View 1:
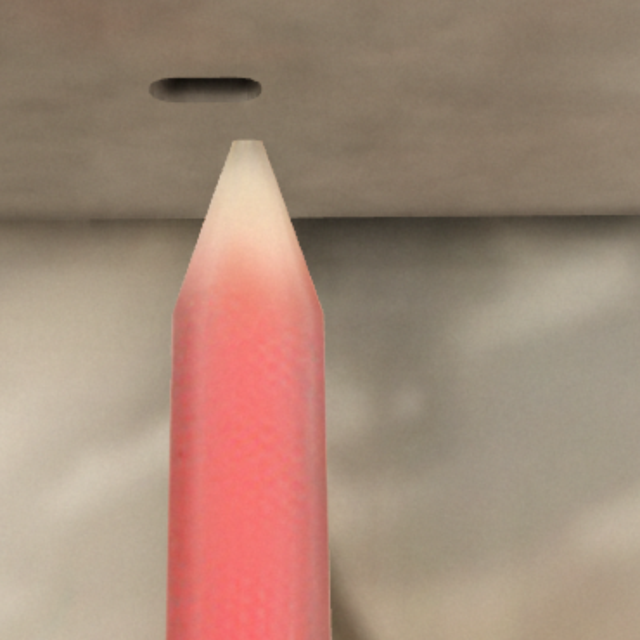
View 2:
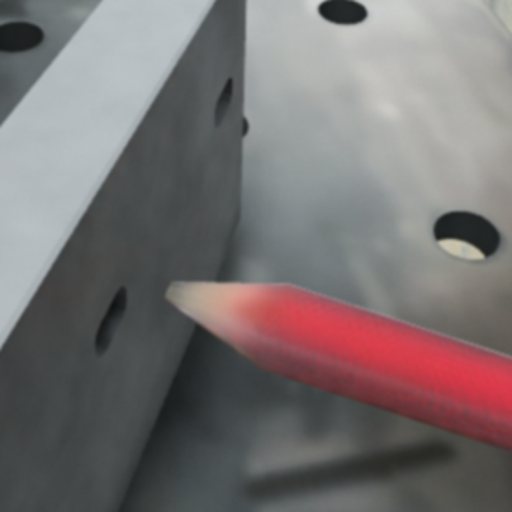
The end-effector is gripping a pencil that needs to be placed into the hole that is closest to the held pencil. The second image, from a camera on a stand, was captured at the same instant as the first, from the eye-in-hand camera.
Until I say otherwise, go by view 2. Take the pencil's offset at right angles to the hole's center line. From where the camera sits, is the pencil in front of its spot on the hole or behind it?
in front
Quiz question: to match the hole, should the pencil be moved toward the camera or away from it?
Away from it
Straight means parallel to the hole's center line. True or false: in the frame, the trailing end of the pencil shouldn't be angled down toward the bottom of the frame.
True
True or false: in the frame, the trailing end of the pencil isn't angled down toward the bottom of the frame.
False
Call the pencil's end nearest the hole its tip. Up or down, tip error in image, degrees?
Up 4°
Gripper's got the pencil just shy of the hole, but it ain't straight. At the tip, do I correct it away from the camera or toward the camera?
Away
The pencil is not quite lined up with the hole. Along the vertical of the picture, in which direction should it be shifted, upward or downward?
Downward
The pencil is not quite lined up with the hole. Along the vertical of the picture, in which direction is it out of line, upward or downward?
Upward
